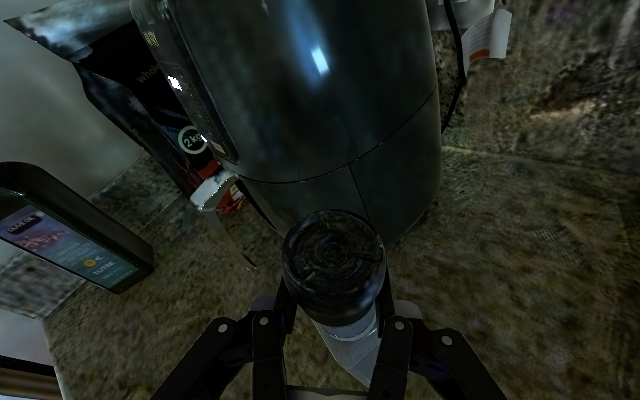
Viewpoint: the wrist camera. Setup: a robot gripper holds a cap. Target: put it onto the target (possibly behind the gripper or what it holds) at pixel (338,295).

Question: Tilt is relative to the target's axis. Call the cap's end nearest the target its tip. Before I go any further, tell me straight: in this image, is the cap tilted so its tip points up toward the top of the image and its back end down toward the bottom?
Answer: No
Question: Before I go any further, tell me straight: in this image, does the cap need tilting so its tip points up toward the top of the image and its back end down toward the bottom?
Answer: Yes
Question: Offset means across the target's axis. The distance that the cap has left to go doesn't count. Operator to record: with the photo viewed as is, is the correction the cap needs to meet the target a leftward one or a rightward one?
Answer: Leftward
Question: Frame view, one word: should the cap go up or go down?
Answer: up
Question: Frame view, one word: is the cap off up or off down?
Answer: down
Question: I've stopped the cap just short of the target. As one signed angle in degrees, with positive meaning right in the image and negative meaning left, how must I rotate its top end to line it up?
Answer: -13°
